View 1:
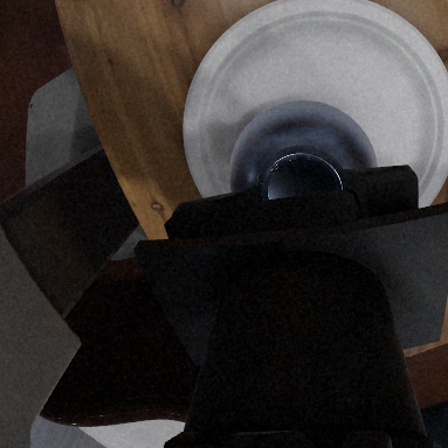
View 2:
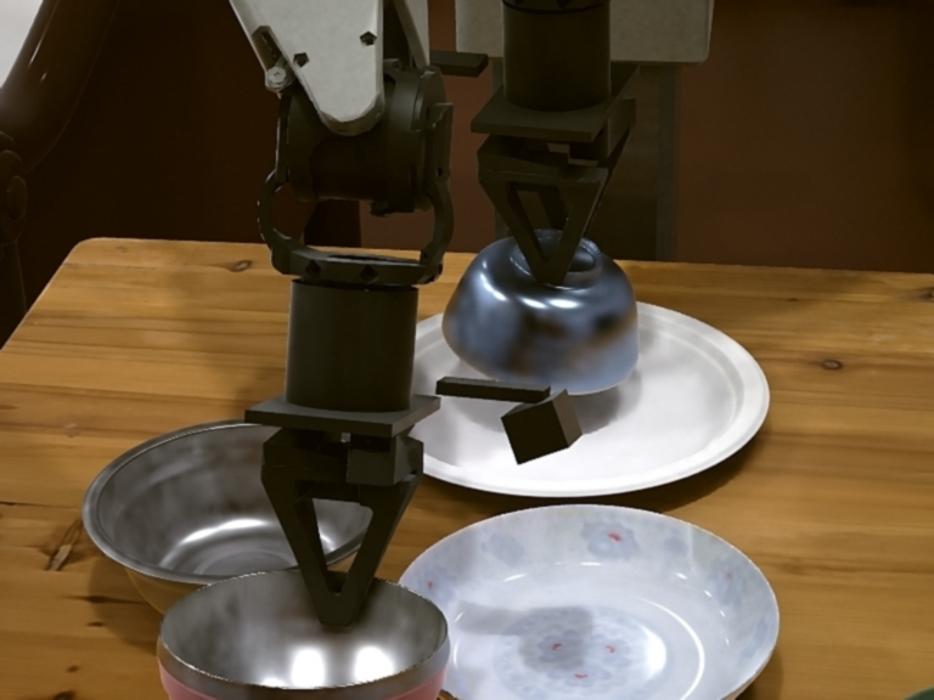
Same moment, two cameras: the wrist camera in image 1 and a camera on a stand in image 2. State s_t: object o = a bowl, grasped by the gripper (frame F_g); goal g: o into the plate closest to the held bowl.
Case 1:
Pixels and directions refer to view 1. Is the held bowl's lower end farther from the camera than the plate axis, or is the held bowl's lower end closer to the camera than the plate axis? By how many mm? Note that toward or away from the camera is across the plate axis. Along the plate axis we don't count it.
farther, 18.7 mm

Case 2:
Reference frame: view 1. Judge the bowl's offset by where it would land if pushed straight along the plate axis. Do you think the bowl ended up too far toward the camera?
No

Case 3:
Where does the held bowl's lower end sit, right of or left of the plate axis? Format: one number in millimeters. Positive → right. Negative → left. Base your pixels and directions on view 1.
-19.8

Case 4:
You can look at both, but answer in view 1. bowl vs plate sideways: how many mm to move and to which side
19.8 mm, right

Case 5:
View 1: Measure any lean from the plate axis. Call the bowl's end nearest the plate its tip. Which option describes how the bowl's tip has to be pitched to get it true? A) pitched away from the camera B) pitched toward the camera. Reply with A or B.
B

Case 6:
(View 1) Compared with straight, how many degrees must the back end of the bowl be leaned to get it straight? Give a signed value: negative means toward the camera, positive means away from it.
+12°

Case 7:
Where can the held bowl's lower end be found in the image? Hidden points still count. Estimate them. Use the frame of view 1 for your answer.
(303, 174)

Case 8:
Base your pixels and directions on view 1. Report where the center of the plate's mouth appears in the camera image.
(325, 141)

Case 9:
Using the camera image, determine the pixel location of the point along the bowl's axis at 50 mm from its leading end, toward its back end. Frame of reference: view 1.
(302, 189)

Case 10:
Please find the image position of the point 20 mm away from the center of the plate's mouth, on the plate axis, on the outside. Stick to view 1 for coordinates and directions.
(327, 149)

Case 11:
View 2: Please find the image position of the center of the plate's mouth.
(560, 387)

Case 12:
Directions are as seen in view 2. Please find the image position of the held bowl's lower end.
(539, 340)

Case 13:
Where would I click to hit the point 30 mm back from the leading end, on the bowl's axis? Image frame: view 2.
(549, 296)

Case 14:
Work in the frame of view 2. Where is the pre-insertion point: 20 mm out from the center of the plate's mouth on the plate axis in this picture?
(560, 356)

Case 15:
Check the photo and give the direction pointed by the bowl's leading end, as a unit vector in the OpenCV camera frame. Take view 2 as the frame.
[-0.17, 0.84, 0.52]

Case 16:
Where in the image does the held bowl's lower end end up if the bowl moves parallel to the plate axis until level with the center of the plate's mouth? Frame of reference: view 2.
(539, 366)

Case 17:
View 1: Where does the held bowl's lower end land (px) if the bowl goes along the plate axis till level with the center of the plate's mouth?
(303, 166)

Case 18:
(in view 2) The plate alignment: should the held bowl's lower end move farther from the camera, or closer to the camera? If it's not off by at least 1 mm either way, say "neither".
closer

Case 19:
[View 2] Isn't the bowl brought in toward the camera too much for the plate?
No
